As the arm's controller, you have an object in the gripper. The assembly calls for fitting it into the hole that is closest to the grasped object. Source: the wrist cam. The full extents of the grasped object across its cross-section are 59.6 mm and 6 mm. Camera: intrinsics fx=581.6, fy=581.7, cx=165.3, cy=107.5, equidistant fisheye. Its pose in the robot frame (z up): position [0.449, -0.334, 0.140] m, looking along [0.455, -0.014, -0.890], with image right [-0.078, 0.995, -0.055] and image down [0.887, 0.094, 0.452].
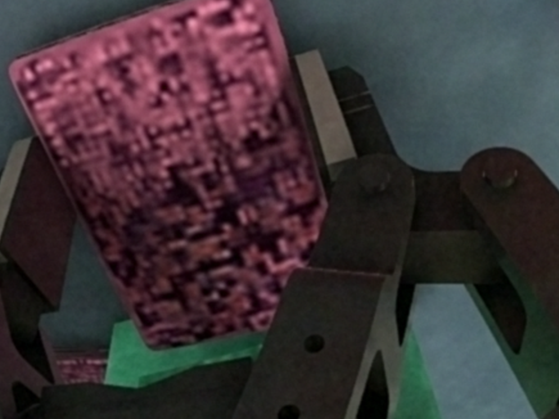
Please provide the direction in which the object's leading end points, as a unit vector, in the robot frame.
[0.90, 0.43, 0.09]
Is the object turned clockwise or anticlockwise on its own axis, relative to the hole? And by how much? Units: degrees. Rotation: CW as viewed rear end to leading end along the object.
clockwise, 1°
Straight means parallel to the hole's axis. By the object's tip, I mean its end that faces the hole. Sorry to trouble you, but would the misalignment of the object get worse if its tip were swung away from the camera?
No
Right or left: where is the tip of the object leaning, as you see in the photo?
left
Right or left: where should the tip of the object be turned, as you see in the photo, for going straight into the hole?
right
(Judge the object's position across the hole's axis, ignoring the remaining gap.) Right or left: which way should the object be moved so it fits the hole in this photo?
left
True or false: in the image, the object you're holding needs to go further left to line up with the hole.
True
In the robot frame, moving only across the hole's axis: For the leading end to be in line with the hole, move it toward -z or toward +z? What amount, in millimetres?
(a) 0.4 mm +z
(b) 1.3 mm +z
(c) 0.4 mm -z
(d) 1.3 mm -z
b
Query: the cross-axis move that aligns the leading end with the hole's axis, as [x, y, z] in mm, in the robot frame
[5.3, -9.0, 1.3]
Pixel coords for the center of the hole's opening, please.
(232, 364)
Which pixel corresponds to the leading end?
(250, 326)
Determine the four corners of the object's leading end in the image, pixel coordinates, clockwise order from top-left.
(153, 338), (352, 294), (355, 308), (150, 352)
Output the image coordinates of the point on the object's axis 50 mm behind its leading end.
(191, 177)
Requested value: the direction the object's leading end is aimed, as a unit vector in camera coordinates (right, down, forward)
[0.35, 0.88, 0.32]
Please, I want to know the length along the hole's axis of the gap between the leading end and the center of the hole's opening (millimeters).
12.5 mm
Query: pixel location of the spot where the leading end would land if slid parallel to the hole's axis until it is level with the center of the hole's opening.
(265, 351)
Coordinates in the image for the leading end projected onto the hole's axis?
(215, 340)
